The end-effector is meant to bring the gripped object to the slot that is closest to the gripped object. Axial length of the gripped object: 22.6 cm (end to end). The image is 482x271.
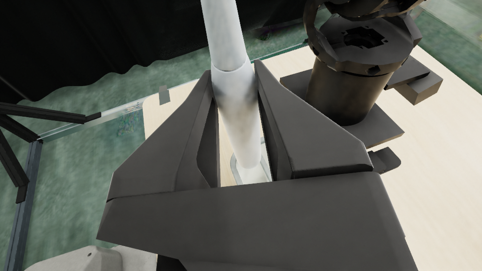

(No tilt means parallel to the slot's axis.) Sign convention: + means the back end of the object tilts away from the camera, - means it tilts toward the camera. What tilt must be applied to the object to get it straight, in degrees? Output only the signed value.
+11
